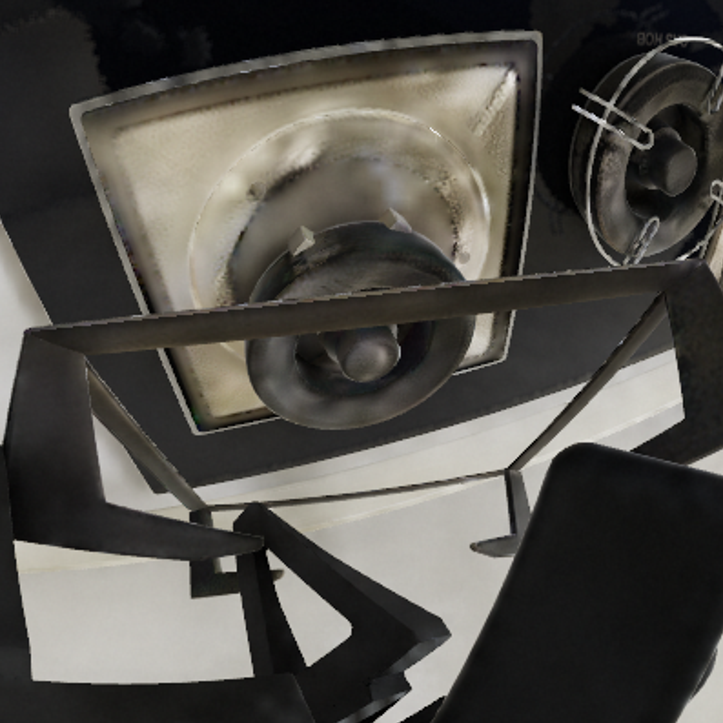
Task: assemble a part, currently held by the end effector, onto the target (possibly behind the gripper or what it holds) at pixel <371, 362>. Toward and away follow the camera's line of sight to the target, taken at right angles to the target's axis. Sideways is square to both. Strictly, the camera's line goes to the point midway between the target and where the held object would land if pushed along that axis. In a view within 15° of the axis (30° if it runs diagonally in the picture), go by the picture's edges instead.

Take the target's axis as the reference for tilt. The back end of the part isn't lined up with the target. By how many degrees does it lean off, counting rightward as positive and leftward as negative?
-11°
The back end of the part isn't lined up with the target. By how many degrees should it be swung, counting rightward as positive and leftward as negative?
+11°
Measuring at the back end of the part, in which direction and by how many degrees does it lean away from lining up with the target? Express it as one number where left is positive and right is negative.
+11°
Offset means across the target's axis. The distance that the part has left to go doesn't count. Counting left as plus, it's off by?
11 mm
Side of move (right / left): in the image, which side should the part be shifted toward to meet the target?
Right
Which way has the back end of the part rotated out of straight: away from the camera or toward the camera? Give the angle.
Away from the camera, 14°
